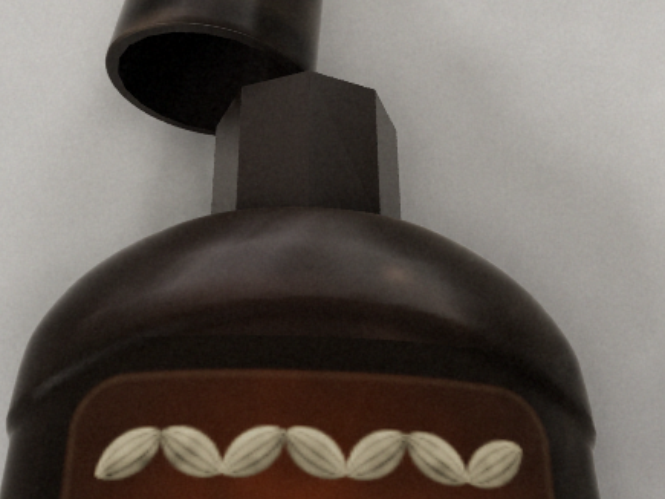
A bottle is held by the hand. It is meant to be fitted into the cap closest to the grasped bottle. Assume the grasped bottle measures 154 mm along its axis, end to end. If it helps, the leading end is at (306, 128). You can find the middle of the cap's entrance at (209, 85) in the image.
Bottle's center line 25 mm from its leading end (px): (305, 278)
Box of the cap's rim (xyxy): [118, 32, 299, 131]
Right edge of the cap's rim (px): (300, 102)
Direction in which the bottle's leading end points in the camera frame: [0.00, -0.82, 0.58]
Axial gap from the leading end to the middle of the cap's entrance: 5.2 mm
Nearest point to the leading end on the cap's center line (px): (202, 115)
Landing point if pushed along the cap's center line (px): (311, 97)

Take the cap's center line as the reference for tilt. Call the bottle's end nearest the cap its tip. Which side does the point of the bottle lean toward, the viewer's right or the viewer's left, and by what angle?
The viewer's left, 7°

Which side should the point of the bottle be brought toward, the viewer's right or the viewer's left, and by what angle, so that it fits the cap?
The viewer's right, 7°

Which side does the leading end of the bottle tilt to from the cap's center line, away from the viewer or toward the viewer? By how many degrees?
Away, 9 deg

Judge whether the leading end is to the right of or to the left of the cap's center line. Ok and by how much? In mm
Right, 15.2 mm
